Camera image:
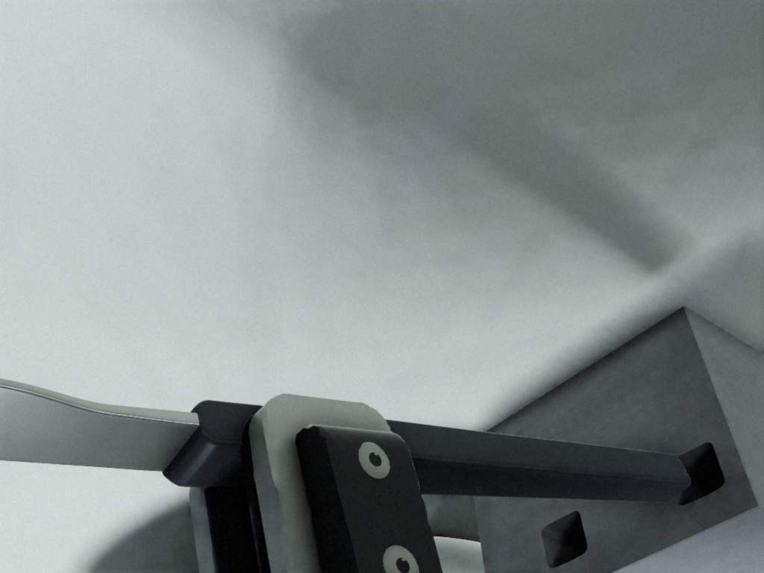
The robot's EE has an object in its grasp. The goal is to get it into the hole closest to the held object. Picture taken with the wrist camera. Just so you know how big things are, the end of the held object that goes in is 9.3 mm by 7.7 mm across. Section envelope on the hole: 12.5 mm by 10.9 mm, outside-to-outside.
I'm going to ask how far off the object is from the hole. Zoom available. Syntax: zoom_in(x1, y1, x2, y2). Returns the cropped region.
zoom_in(530, 343, 760, 573)
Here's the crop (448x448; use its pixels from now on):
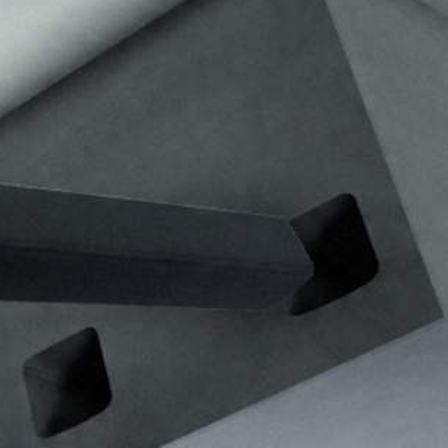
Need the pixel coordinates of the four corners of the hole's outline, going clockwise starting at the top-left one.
[260, 236], [352, 188], [383, 277], [288, 323]
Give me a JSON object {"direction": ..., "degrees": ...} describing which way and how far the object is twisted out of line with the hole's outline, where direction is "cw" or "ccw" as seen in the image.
{"direction": "ccw", "degrees": 7}
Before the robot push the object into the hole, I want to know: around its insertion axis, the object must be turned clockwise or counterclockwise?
Clockwise
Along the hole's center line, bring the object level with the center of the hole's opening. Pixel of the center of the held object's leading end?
[308, 279]
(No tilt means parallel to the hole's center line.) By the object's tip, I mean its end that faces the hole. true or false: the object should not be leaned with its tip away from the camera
true
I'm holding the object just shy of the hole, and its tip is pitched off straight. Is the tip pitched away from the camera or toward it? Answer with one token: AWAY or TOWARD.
AWAY
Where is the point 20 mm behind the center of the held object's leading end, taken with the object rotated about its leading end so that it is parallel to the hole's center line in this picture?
[159, 214]
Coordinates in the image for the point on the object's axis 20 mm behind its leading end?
[161, 256]
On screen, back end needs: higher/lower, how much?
Higher, 11°
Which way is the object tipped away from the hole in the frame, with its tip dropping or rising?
rising
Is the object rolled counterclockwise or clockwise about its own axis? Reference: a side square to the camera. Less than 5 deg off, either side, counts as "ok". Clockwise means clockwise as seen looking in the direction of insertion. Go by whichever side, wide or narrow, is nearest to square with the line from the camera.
Counterclockwise
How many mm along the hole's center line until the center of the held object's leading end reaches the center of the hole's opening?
6 mm
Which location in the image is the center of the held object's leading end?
[275, 264]
